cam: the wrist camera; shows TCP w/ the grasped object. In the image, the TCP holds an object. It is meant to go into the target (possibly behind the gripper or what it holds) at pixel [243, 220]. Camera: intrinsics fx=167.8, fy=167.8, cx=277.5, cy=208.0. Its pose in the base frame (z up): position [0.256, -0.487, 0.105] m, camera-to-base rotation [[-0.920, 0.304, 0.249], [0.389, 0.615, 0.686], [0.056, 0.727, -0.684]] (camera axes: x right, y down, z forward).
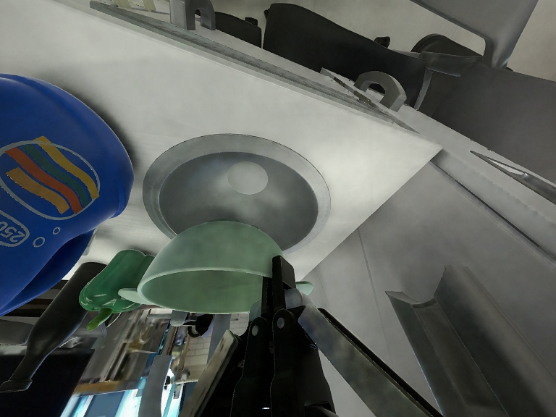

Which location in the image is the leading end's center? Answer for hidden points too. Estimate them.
[231, 239]
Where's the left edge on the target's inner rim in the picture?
[160, 211]
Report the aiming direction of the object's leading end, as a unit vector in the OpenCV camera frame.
[-0.05, -0.74, 0.67]
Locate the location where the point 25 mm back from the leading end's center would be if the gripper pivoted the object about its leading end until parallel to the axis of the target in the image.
[227, 261]
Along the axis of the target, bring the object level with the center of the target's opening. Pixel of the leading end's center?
[231, 237]
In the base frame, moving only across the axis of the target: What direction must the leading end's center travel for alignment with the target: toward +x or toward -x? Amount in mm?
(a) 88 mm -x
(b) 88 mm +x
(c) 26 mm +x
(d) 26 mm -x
d
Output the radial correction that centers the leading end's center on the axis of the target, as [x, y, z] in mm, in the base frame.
[-25.7, -18.7, 0.0]
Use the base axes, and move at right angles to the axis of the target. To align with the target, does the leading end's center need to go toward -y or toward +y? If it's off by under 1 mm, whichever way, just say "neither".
-y
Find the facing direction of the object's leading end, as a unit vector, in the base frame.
[-0.01, -0.01, -1.00]
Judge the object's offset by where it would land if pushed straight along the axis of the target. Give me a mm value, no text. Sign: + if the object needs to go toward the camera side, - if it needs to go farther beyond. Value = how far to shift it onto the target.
30
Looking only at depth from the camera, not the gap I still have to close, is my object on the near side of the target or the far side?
It's on the far side.
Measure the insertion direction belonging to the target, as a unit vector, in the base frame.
[0.00, 0.00, -1.00]
